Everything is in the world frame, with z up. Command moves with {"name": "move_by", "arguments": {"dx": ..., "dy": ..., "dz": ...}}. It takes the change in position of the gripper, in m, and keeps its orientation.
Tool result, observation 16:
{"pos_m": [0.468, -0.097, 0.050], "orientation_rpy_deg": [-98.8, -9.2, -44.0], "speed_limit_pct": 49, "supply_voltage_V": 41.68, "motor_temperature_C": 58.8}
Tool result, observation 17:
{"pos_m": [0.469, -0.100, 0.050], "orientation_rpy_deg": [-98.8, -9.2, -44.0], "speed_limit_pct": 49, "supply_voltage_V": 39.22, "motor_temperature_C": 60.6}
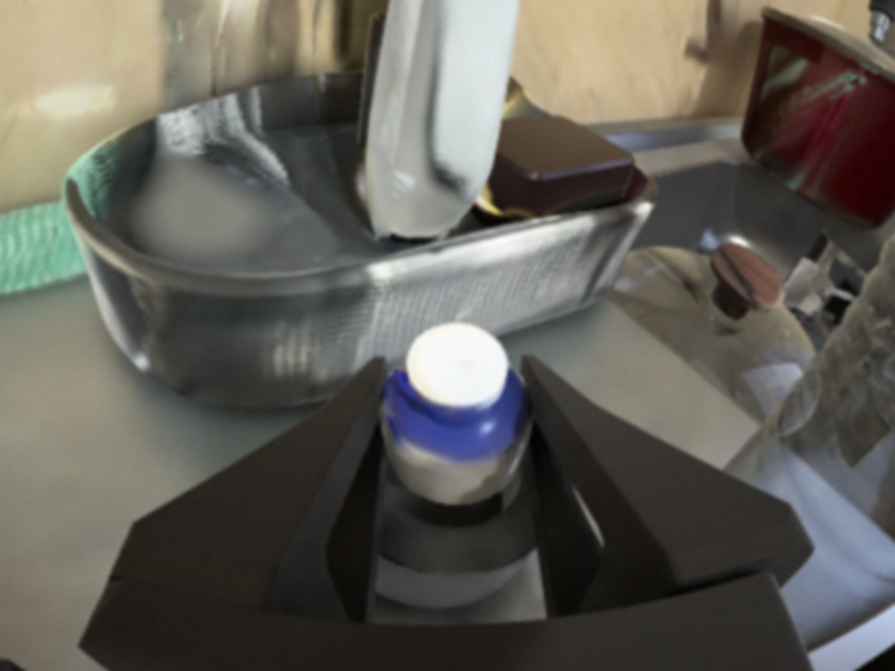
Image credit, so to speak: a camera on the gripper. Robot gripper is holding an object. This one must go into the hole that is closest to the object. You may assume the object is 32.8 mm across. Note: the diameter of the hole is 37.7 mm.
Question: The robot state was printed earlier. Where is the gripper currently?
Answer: [0.469, -0.100, 0.050]
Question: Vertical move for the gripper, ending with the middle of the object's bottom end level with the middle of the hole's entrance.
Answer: {"name": "move_by", "arguments": {"dx": 0.000, "dy": 0.000, "dz": -0.009}}
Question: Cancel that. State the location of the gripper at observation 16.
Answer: [0.468, -0.097, 0.050]
